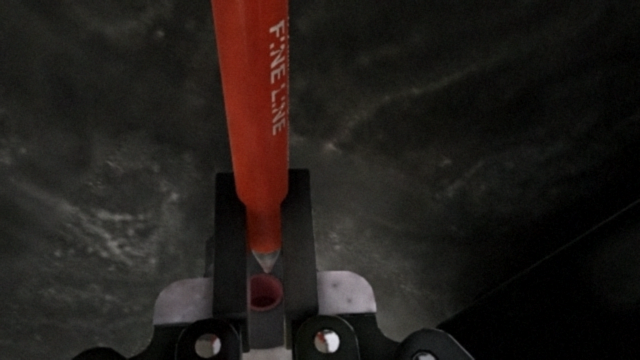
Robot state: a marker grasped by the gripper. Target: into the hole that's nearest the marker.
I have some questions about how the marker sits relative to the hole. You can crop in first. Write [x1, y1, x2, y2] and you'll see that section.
[190, 170, 370, 350]
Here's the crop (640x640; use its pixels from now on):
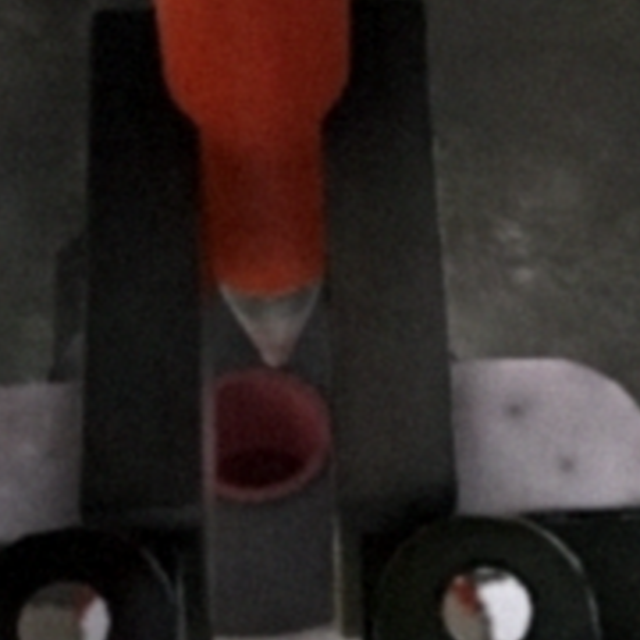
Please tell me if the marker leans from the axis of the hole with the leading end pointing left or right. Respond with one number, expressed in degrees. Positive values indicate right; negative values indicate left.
1
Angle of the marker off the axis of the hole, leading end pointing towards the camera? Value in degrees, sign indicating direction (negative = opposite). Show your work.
Leading end at (276, 360)
30 mm back along its center line: (263, 171)
If it were straight, that would be at (265, 121)
The difference has a component of 47.2 px closer to the camera
At about 10.8 px/mm, that's 47.2 / 10.8 = 4.4 mm
Its tail end leans asin(4.4 / 30) = 8° that way, so its leading end points farther from the camera
Answer: -8
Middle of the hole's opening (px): (255, 432)
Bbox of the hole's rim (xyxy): [190, 378, 319, 488]
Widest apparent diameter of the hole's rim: 129 px
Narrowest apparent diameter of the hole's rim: 109 px
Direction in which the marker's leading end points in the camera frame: [-0.04, 0.57, 0.82]
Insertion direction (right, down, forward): [-0.04, 0.68, 0.73]
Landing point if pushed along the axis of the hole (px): (279, 430)
